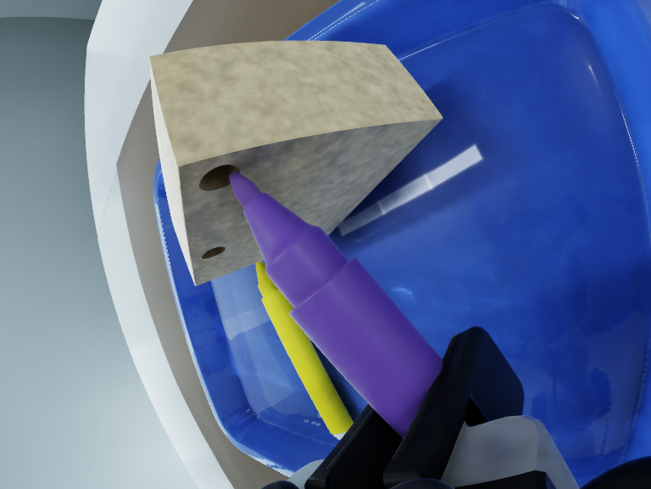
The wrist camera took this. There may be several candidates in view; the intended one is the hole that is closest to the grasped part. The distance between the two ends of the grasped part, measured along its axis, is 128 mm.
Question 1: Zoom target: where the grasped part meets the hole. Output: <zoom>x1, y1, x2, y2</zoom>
<zoom>110, 120, 340, 350</zoom>
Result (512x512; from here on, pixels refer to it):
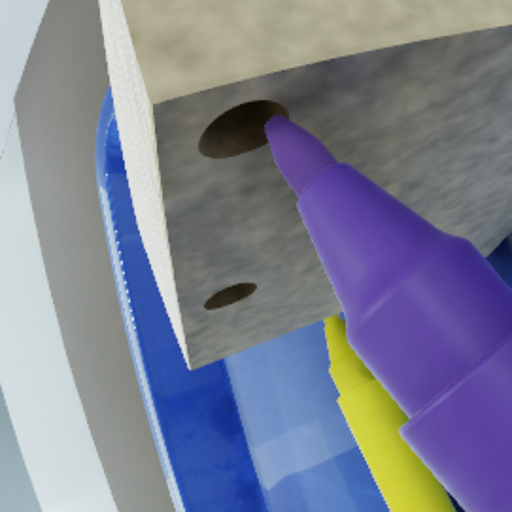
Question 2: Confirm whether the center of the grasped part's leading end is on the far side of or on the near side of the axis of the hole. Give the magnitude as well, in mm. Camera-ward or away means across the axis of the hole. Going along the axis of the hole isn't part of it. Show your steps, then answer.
Leading end at (270, 118), hole at (244, 130)
Gap along the axis ≈ 0.2 mm
Pushed straight in, it lands at (269, 116)
Its miss has a component of 3.0 px to the near side
Scale that way ≈ 5.51 px/mm
Offset = 3.0 / 5.51 = 0.5 mm
So: Near side, 0.5 mm
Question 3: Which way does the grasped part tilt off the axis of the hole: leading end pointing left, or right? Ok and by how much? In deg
Left, 14°
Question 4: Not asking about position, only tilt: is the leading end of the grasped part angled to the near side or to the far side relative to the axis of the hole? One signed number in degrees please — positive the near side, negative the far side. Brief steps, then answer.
If it were straight, the grasped part would be seen about 61° from end-on
It's seen about 63° from end-on
Its tail end leans 63 - 61 = 2° to the far side, so its leading end points to the near side
So: 2
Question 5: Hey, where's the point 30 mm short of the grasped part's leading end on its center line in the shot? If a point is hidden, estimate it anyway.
(494, 389)
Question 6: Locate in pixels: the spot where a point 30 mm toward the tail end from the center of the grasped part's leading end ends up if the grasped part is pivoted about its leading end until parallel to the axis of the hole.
(416, 440)
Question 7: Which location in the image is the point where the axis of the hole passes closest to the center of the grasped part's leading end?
(244, 132)
